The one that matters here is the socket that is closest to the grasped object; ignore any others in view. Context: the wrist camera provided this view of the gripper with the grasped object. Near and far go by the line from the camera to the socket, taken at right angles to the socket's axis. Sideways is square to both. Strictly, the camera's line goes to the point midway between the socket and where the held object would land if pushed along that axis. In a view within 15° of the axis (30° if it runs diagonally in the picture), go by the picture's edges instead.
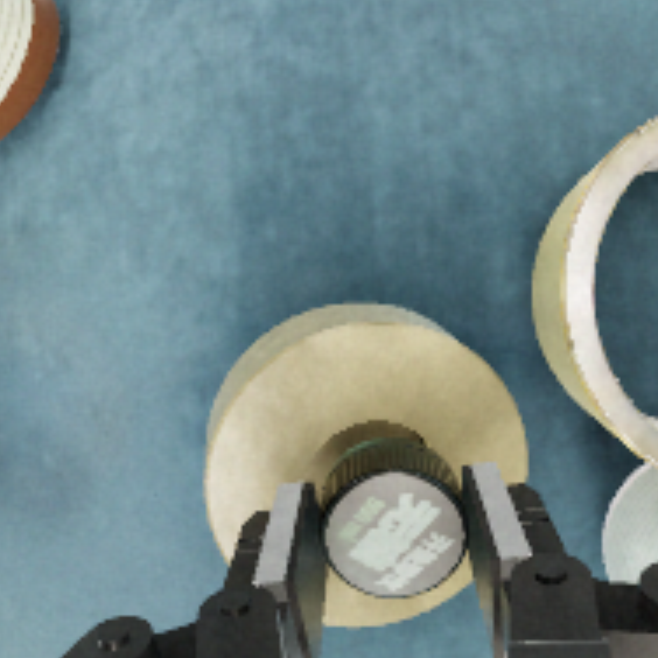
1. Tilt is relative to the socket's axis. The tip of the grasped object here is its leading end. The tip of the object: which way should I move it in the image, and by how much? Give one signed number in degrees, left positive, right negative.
12°
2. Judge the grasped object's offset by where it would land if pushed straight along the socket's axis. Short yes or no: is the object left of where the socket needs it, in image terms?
No
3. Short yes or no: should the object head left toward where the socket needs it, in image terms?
Yes
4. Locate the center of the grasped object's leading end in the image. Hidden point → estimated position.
[391, 501]
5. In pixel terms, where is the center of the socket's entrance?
[373, 488]
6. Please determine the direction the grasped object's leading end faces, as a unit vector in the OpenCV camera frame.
[-0.08, -0.41, 0.91]
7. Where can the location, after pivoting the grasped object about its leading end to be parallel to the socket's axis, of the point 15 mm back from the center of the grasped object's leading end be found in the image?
[408, 532]
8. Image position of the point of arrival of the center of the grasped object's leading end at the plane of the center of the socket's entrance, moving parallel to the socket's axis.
[382, 486]
